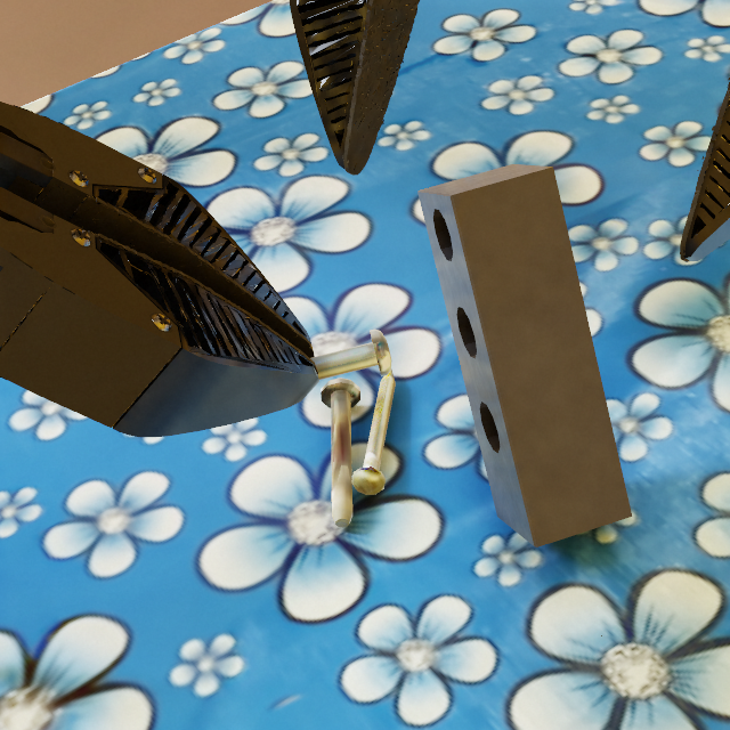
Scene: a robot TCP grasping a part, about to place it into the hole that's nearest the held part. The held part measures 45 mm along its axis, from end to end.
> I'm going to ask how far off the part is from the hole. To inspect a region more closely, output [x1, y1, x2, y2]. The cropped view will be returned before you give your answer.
[290, 220, 550, 480]
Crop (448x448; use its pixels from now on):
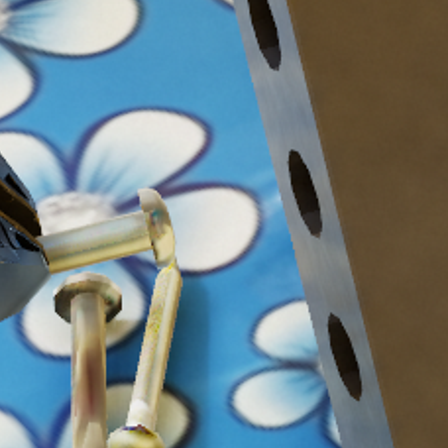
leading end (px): (171, 223)
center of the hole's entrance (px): (304, 193)
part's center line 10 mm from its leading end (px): (101, 241)
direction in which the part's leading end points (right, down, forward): [0.97, -0.25, 0.00]
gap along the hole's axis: 19.9 mm
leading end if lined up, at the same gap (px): (172, 233)
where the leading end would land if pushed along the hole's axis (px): (304, 184)
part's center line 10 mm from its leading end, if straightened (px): (103, 244)
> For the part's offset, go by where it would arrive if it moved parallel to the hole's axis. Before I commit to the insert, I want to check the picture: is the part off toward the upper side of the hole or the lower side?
It's off toward the upper side in the picture.
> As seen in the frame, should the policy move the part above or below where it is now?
Below
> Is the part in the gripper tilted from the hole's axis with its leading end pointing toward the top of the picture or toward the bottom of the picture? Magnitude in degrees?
2° down
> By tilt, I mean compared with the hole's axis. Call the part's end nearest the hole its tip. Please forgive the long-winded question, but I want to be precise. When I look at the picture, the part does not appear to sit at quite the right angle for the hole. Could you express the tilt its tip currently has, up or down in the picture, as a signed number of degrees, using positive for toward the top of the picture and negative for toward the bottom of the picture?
-2°
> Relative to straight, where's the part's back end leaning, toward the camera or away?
It's leaning away from the camera.
